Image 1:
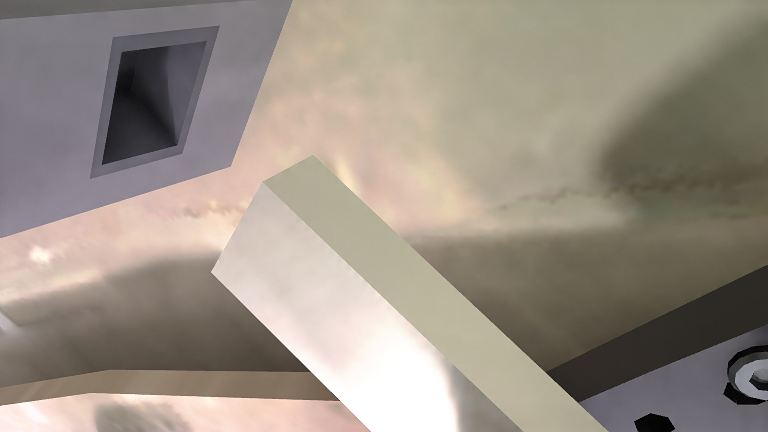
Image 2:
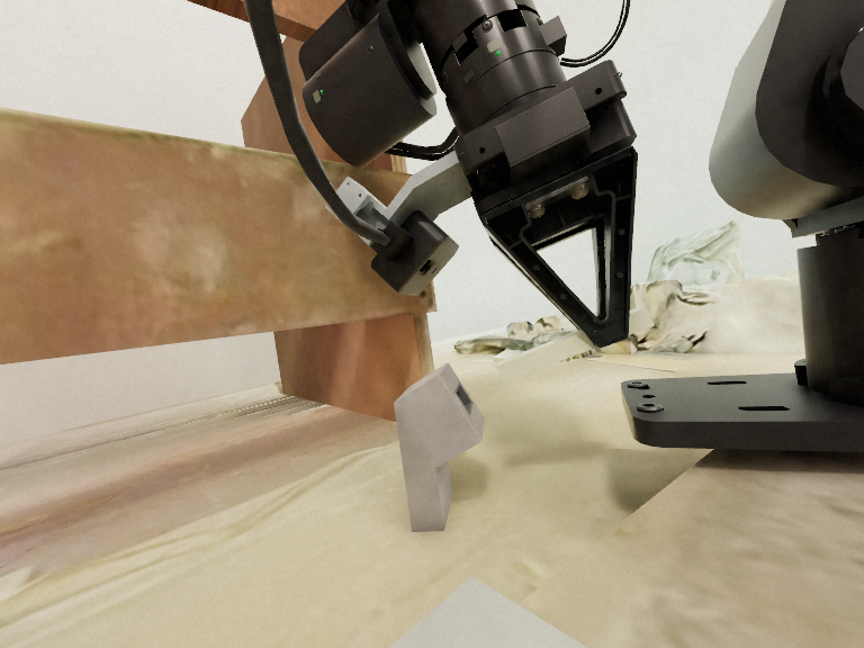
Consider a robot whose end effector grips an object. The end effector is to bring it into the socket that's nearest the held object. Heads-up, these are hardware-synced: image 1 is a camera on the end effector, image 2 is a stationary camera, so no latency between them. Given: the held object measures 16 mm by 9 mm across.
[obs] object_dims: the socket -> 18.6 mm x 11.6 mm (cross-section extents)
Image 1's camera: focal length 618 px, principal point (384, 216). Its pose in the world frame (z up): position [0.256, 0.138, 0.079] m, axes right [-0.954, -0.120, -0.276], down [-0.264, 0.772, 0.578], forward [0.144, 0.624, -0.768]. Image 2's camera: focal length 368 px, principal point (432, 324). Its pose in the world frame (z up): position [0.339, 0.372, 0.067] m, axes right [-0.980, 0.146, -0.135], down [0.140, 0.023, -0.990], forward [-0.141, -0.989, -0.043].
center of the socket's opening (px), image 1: (153, 104)
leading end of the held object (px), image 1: (261, 214)
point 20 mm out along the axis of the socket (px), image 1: (244, 212)
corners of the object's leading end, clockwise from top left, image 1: (262, 181), (313, 154), (260, 240), (210, 272)
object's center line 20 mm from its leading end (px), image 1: (387, 336)
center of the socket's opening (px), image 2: (464, 397)
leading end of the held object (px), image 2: (500, 371)
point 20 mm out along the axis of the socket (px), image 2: (496, 378)
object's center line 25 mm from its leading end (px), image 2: (545, 354)
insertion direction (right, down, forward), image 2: [-0.82, 0.54, 0.19]
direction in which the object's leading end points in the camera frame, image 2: [-0.89, 0.39, 0.25]
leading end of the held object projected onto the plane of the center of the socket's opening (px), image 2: (463, 394)
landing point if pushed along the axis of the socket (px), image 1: (149, 83)
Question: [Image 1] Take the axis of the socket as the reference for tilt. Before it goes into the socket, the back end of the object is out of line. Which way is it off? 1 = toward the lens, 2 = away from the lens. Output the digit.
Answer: 2
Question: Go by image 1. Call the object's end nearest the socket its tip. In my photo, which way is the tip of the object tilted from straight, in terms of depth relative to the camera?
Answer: Toward the camera
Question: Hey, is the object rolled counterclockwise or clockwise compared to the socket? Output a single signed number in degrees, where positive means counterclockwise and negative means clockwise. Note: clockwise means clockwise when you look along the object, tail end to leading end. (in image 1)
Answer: -4.0
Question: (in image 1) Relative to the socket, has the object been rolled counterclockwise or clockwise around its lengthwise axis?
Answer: clockwise
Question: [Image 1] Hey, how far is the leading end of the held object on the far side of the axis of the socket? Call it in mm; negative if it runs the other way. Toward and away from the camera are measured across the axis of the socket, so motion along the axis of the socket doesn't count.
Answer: -3.7
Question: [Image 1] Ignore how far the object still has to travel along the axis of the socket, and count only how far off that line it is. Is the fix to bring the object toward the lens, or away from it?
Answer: Away from the lens, 3.7 mm.
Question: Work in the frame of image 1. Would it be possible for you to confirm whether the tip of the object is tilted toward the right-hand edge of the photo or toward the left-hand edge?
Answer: It is tilted toward the left-hand edge.
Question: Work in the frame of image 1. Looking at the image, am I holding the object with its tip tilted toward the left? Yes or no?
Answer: Yes
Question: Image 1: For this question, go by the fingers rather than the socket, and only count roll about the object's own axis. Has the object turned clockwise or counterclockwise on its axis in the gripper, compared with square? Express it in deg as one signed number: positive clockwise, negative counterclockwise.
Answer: -0.7
